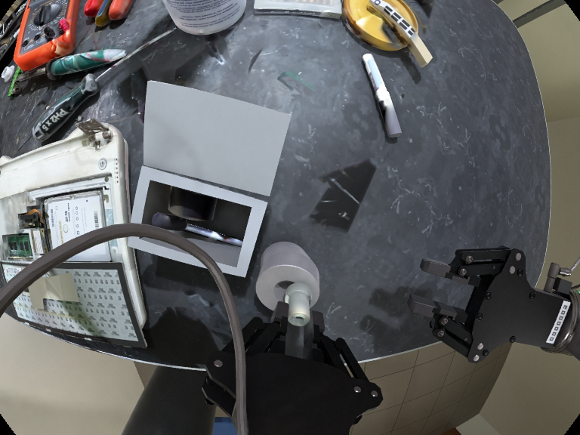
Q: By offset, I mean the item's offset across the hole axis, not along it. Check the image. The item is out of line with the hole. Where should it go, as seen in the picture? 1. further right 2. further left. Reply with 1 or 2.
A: 2
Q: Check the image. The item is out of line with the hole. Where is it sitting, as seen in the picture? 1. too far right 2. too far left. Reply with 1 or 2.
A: 1
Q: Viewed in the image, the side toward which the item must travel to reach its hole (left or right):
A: Left
